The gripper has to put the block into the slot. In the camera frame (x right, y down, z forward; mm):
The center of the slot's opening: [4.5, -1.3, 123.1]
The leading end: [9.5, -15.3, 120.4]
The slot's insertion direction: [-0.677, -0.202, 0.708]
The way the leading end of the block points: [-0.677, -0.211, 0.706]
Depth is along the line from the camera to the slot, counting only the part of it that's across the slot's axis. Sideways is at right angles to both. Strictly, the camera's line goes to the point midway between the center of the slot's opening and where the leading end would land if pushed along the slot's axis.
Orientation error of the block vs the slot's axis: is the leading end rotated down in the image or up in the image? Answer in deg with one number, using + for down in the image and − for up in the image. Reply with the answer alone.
-1
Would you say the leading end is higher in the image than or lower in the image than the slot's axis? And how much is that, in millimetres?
higher, 14.9 mm
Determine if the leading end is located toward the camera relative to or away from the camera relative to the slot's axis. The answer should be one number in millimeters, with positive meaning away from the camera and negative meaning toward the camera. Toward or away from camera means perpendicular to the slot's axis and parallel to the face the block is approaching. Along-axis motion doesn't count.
0.2
